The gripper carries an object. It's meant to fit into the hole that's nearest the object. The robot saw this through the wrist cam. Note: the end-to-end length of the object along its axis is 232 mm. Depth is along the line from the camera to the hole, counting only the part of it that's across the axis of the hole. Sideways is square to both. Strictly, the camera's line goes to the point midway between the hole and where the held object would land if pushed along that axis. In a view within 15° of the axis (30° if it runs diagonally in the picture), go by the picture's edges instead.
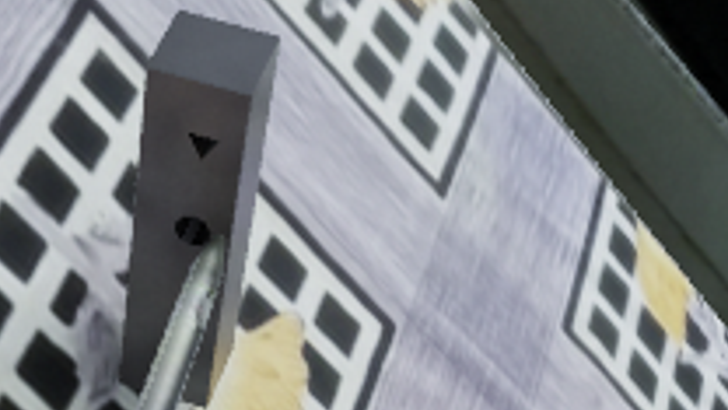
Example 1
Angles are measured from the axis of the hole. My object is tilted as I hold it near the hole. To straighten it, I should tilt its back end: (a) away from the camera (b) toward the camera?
a
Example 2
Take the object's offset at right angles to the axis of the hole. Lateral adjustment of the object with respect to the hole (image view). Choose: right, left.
Left
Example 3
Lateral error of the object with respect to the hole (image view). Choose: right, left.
Right
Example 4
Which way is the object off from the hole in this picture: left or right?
right
